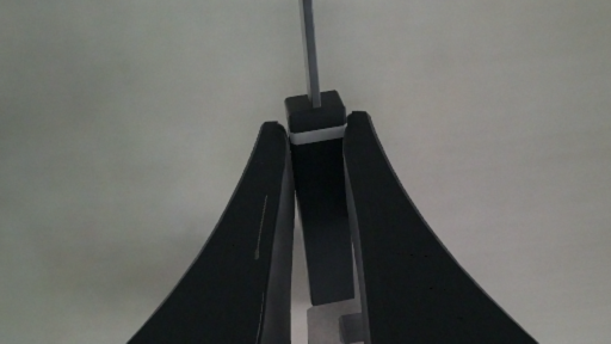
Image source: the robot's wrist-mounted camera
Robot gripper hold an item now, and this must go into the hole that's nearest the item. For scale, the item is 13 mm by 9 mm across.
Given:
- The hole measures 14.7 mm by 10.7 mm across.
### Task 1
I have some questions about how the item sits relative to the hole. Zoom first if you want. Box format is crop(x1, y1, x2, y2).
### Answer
crop(220, 144, 420, 344)
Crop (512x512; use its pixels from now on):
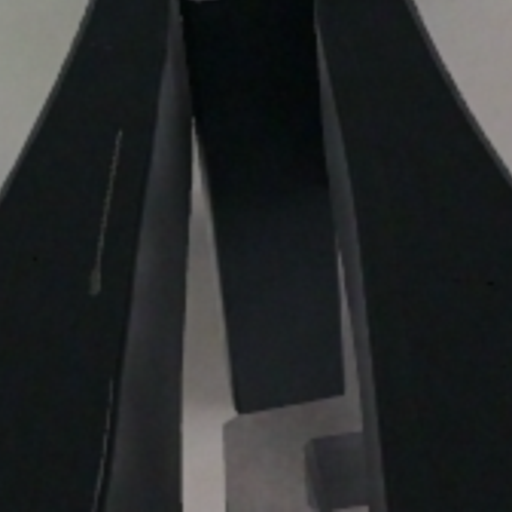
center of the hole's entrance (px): (366, 467)
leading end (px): (285, 381)
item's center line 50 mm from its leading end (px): (253, 20)
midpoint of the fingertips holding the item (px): (254, 1)
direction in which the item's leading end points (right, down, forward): [0.09, 0.81, 0.58]
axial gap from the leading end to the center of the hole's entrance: 12 mm
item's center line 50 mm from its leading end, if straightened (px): (193, 24)
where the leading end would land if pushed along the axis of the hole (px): (302, 449)
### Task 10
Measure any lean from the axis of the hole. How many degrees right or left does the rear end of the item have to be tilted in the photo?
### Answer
6° left.
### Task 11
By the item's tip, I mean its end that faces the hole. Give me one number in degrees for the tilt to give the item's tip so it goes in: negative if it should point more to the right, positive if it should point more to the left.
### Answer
-6°
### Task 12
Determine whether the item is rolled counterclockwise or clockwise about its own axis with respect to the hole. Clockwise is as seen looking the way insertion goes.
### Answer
counterclockwise
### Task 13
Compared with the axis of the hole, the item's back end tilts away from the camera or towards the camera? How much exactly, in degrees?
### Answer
towards, 1°
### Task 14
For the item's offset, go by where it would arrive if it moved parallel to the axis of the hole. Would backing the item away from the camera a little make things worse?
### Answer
Yes
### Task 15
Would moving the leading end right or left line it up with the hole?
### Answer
right
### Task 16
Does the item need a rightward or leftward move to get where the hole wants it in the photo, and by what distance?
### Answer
Rightward, 7 mm
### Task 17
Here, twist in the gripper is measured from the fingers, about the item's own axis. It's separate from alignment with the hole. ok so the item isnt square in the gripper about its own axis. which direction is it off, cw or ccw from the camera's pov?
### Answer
ccw
